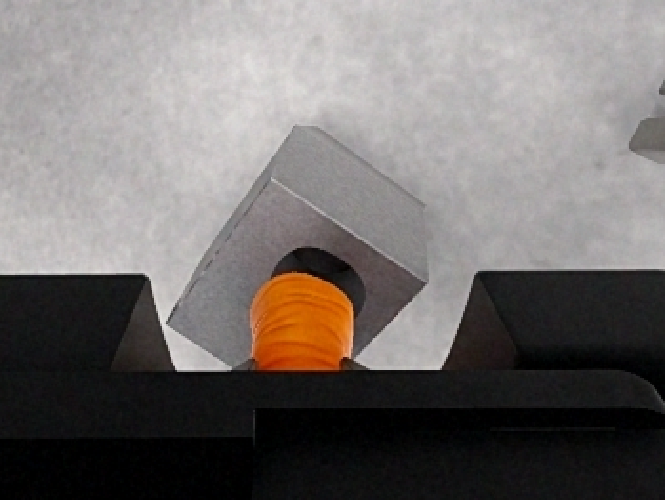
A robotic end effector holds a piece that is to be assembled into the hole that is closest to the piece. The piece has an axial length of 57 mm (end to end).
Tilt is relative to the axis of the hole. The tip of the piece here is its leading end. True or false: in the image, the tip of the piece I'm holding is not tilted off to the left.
False

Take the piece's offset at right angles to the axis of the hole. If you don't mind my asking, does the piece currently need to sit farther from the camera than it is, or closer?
farther

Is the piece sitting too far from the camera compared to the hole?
No

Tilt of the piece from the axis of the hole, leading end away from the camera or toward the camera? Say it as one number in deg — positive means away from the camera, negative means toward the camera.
-4

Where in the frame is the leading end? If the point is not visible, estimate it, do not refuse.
(299, 310)

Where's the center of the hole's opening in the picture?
(314, 291)

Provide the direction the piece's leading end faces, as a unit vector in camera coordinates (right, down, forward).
[0.03, -0.44, 0.90]

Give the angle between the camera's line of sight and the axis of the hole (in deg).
38°

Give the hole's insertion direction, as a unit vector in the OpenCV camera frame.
[0.19, -0.34, 0.92]

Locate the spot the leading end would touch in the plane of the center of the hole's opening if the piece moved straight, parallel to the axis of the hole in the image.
(306, 280)

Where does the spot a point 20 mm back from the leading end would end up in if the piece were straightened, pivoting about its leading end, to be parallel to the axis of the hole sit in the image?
(287, 357)
